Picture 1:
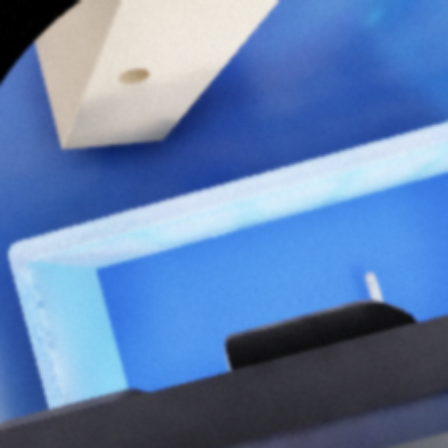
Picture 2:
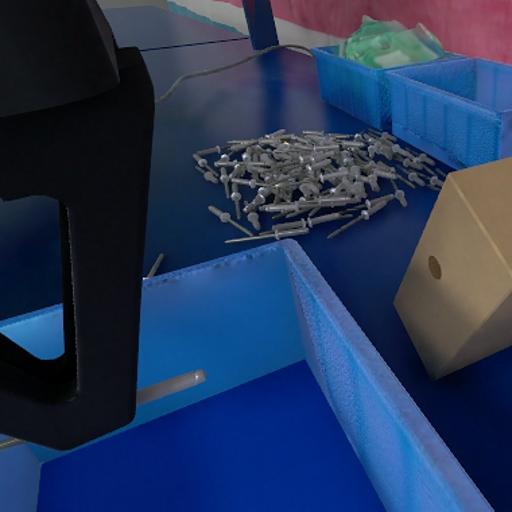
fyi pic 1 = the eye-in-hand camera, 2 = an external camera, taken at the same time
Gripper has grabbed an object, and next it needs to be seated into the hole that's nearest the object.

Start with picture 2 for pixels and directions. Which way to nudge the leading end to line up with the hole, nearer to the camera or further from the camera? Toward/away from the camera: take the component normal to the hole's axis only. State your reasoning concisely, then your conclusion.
Picture 2: leading end at [206, 373], hole at [434, 267]
Picture 1: leading end at [229, 343], hole at [133, 76]
Let g be the gap along the axis, d the offset away from picture 2's camera, and s the offset downward in picture 2
s ≈ 6.1 mm
In picture 2 it looks 59.3 mm out along the axis: 0.9 g + 0.43 d - 0.01 s = 59.3
In picture 1 it looks 6.4 mm across the axis (right is positive): -0.68 d + 0.74 s = 6.4
Solving: g = 67.3 mm, d = -2.8 mm
Answer: Further
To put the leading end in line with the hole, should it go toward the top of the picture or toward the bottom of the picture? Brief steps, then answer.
Leading end at [206, 373], hole at [434, 267]
Gap along the axis ≈ 67.1 mm
Pushed straight in, it lands at [445, 285]
Its miss has a component of 20.7 px toward the bottom of the picture
Scale that way ≈ 3.39 px/mm
Offset = 20.7 / 3.39 = 6.1 mm
Answer: Up
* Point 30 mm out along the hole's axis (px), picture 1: [165, 198]
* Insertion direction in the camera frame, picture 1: [-0.25, -0.97, 0.01]
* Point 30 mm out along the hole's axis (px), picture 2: [341, 300]
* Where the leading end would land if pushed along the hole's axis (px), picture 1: [160, 74]
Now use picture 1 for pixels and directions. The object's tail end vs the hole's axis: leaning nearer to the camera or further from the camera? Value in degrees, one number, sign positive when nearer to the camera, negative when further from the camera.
1
